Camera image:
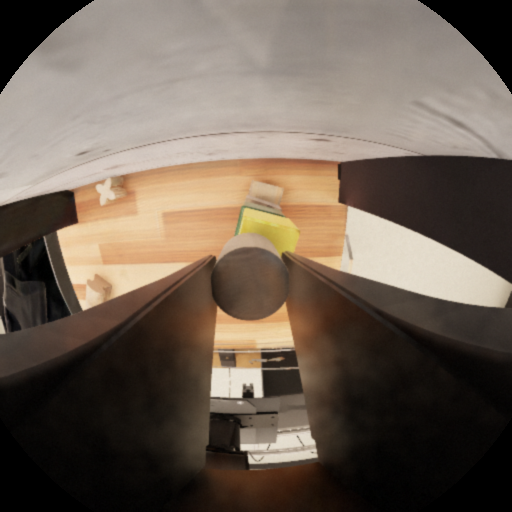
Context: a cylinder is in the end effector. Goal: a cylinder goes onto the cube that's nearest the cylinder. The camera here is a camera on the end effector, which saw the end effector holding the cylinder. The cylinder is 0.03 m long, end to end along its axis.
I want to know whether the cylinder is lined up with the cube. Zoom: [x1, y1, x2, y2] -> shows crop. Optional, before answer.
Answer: [200, 180, 350, 330]
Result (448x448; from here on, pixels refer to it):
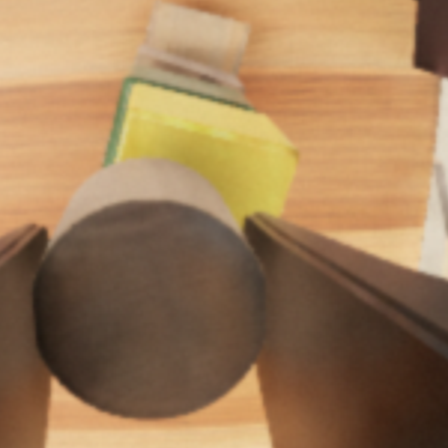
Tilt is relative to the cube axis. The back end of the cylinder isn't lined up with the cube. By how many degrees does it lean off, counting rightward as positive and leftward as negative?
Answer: +2°
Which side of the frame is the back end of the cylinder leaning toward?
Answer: Right
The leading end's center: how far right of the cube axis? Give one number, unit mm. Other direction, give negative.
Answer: -7.7
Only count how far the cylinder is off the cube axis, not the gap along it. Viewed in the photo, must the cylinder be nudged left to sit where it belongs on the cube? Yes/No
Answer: No
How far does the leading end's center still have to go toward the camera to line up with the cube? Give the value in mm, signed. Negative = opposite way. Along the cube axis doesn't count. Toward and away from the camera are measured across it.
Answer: 3.6
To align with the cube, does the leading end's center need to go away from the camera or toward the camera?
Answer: toward
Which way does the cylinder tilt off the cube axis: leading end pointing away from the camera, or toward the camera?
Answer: away
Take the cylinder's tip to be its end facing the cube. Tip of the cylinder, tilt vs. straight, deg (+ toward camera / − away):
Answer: -6°
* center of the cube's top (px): (193, 214)
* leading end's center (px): (146, 243)
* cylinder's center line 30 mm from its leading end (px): (149, 318)
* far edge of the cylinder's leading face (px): (153, 323)
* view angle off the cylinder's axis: 17 degrees
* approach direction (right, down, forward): [-0.02, -0.36, 0.93]
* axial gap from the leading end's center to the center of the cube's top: 2.3 mm
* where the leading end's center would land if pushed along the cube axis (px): (147, 238)
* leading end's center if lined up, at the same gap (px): (193, 219)
